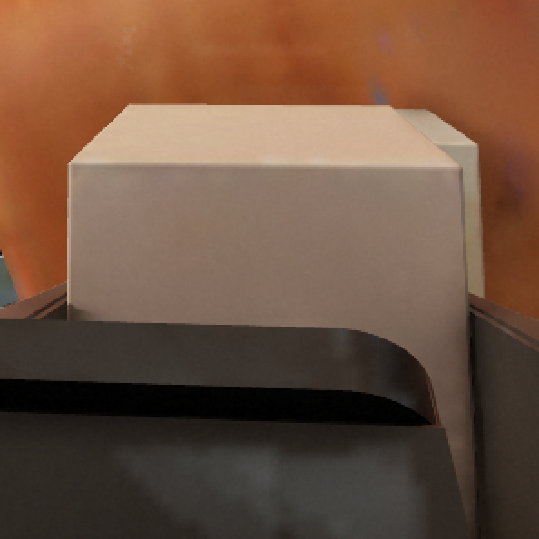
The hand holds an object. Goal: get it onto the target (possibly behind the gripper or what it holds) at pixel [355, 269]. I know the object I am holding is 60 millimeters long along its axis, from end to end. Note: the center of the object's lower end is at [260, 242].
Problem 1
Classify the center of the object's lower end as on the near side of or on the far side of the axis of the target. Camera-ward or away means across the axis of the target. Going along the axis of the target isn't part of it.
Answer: Near side

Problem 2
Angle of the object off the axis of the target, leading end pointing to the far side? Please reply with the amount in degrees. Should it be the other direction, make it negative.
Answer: 0

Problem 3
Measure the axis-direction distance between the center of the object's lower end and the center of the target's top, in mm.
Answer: 17.2

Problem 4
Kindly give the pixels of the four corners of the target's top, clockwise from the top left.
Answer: [229, 137], [480, 143], [491, 412], [229, 397]

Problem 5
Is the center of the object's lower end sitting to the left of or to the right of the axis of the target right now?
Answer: Left

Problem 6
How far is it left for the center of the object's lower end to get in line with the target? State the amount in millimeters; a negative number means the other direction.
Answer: -20.0

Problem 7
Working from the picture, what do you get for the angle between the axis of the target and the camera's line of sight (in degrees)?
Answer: 19

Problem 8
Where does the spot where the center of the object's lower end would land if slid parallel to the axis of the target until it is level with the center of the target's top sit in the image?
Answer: [260, 220]

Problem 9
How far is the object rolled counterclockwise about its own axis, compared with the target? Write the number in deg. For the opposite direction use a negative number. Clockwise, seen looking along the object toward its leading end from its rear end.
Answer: 1

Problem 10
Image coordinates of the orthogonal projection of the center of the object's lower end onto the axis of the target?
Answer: [365, 297]

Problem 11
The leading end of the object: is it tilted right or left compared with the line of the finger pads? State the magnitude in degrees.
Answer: 0°

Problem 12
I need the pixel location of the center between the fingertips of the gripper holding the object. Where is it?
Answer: [255, 295]

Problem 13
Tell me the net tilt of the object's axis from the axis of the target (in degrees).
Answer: 1
